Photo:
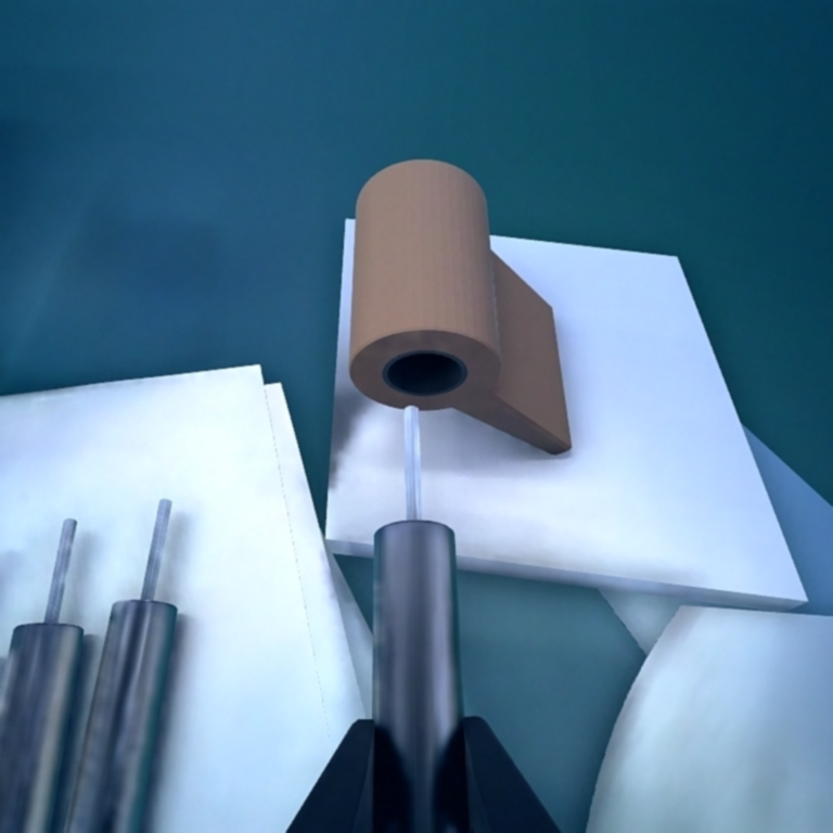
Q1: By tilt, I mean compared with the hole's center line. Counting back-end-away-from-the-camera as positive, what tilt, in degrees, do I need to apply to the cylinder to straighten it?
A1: 2 degrees

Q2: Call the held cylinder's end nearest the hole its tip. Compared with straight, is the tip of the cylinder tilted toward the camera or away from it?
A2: The tip is tilted 2° away from the camera.

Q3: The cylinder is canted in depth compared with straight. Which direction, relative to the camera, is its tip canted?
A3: Away from the camera

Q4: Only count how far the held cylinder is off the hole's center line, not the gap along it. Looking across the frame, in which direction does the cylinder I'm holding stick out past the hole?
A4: To the left.

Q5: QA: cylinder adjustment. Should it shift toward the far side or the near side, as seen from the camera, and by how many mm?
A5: Far side, 5.0 mm

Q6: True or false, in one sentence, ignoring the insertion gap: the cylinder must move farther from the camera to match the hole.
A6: True, it must move farther from the camera.
